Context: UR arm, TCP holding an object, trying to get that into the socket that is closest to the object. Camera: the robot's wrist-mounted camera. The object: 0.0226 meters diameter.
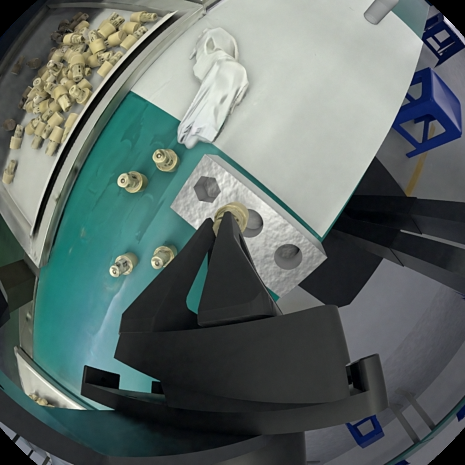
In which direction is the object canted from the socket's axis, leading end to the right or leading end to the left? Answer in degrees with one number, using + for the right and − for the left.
-1

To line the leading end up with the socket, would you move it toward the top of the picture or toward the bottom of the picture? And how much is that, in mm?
Down, 9.5 mm

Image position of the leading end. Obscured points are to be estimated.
(235, 214)

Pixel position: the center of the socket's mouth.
(248, 223)

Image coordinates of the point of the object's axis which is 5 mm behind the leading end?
(234, 216)

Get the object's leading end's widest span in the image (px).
27 px

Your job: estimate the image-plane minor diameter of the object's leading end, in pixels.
25 px

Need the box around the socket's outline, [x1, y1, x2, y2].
[233, 208, 263, 237]

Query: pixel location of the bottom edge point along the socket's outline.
(248, 237)

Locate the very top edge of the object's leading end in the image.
(235, 201)

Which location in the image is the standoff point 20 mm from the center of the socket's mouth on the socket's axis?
(243, 231)

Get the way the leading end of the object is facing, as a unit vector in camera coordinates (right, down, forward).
[0.22, -0.33, 0.92]

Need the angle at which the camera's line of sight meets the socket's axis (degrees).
18 deg

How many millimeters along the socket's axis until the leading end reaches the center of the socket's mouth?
Unclear from this far: about 0 to 17 mm. A closer look would settle it.

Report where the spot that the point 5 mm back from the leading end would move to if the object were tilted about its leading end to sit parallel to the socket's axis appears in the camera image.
(234, 216)

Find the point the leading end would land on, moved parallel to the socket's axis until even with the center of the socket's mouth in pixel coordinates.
(238, 211)
